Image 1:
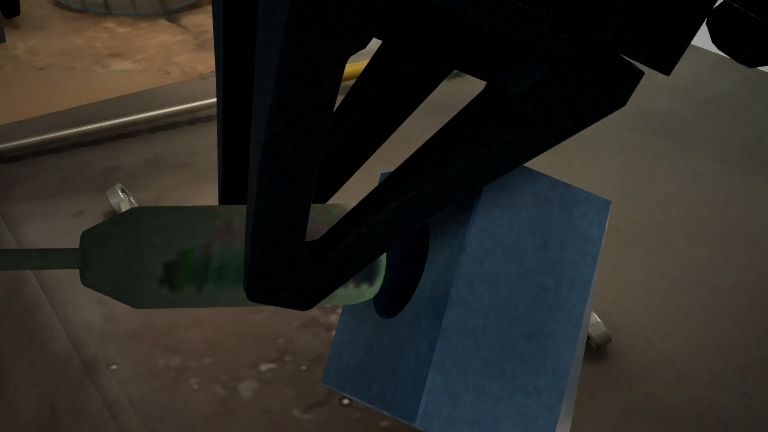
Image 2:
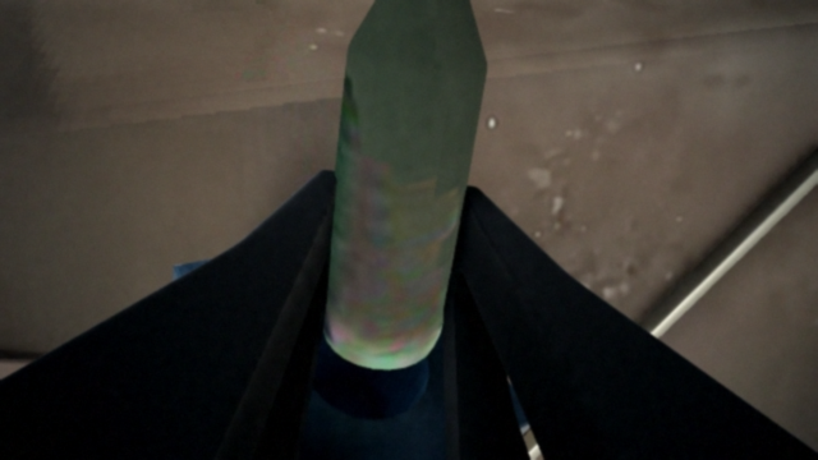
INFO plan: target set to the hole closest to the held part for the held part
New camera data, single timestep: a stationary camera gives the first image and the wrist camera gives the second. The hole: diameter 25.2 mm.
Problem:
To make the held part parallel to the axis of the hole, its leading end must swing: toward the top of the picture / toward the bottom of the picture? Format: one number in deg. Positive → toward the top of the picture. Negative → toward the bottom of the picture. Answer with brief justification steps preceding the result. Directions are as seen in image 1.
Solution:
Leading end at (367, 253)
50 mm back along its center line: (132, 257)
If it were straight, that would be at (144, 179)
The difference has a component of 77.5 px toward the bottom of the picture
At about 5.13 px/mm, that's 77.5 / 5.13 = 15.1 mm
Its tail end leans asin(15.1 / 50) = 18° that way, so its leading end points toward the top of the picture
Final answer: -18
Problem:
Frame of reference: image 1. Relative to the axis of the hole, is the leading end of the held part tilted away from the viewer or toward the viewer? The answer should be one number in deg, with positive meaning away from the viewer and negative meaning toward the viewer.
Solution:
+3
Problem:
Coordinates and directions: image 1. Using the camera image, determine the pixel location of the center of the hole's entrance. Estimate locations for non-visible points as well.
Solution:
(399, 264)
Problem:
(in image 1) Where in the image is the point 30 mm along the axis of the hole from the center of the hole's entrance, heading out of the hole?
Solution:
(275, 223)
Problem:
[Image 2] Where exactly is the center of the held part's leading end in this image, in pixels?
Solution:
(379, 333)
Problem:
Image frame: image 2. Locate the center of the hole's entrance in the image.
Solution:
(366, 357)
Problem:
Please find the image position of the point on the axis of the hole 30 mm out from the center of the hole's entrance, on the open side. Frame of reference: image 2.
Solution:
(418, 251)
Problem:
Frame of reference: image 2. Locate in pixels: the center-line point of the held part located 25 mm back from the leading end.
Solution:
(396, 210)
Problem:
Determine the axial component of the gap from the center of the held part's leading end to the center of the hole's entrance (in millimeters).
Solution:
8.0 mm
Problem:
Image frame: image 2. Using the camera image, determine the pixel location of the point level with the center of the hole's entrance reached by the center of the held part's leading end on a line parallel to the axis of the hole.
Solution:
(367, 357)
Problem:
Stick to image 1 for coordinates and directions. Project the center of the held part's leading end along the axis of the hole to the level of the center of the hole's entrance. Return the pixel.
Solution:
(399, 263)
